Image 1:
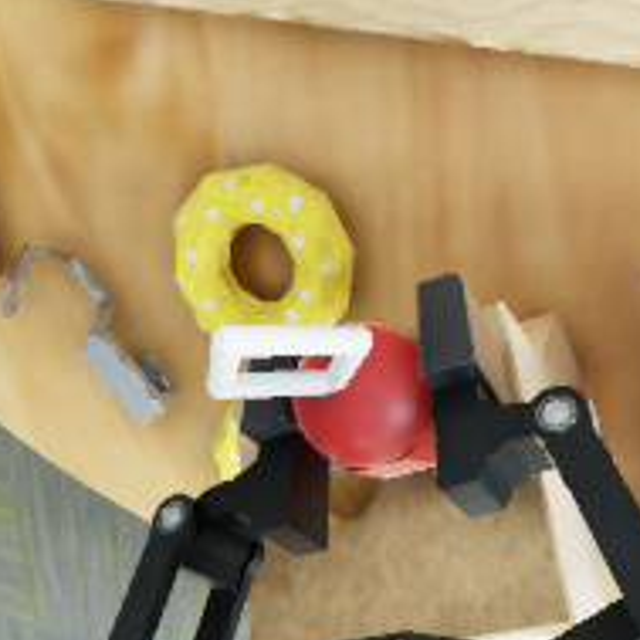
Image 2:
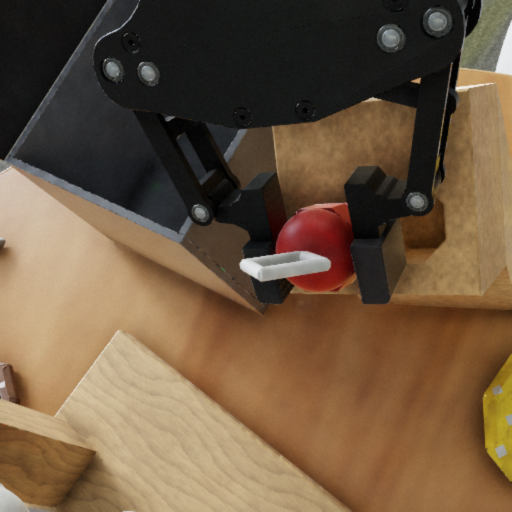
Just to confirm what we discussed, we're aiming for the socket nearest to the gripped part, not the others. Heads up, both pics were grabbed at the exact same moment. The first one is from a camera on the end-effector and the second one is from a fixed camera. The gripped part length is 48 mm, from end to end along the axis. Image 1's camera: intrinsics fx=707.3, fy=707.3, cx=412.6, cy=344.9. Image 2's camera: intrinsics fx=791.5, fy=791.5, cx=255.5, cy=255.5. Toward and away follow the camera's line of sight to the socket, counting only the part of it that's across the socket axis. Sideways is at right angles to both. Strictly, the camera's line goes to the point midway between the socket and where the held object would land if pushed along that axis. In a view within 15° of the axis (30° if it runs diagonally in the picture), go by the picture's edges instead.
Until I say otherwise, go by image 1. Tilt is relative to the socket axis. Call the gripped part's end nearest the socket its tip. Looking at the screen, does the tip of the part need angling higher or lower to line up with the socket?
Lower

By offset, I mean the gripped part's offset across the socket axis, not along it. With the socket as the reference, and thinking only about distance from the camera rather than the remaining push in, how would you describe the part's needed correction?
Further from the camera

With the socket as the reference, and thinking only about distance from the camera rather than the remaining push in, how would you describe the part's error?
Closer to the camera than the target

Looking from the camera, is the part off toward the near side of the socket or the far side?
Near side

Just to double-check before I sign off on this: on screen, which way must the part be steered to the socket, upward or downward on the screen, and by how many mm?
Downward, 13 mm
